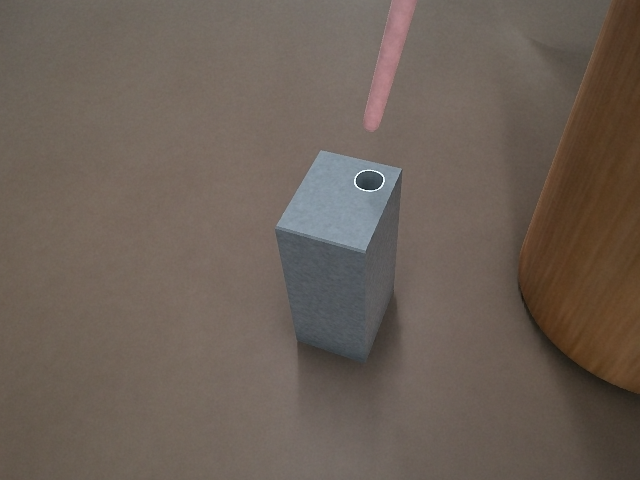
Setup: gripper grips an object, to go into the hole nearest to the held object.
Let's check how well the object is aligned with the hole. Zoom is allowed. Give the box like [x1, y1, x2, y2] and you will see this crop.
[260, 0, 460, 200]
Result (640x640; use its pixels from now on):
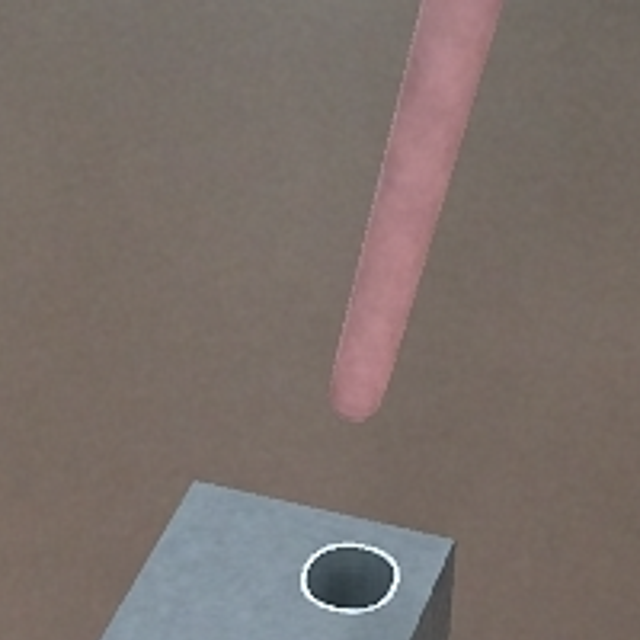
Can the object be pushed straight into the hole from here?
No. Swing the object's rear end 12.2° left and 3.7° closer to the camera, pivoting on its lower end. Then push it straight in.
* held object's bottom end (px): (349, 416)
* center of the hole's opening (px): (349, 577)
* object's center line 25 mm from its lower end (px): (433, 106)
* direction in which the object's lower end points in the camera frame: [-0.15, 0.66, 0.74]
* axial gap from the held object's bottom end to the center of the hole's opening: 17 mm
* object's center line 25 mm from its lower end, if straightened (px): (352, 112)
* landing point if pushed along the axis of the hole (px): (348, 578)
